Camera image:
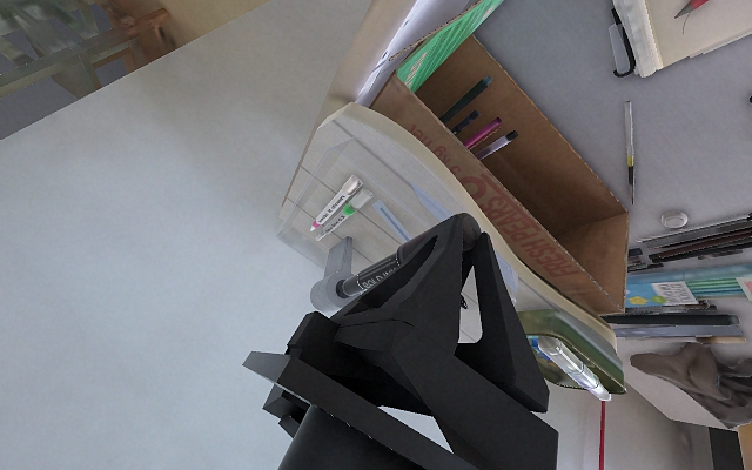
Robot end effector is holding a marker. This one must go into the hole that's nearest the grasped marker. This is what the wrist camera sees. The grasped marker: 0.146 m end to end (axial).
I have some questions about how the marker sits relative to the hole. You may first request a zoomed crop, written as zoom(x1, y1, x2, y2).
zoom(290, 250, 410, 370)
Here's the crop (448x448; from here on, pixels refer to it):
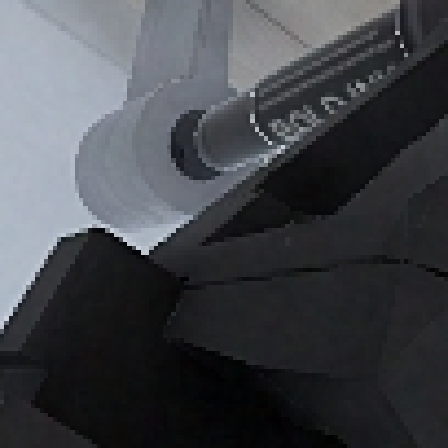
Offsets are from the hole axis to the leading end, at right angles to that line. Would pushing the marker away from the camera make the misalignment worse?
No
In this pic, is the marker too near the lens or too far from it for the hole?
Too near
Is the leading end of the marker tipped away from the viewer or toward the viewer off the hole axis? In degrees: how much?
4° toward
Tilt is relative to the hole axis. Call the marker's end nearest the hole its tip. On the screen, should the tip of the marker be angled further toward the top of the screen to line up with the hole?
Yes
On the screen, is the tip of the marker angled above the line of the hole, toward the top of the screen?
No
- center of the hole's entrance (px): [201, 144]
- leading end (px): [215, 141]
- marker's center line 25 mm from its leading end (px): [263, 117]
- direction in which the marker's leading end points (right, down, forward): [-0.51, 0.36, 0.79]
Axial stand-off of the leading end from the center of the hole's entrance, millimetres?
Unclear from this far: probably 0 to 23 mm. A closer look would settle it.
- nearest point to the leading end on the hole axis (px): [226, 135]
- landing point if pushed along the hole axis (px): [191, 150]
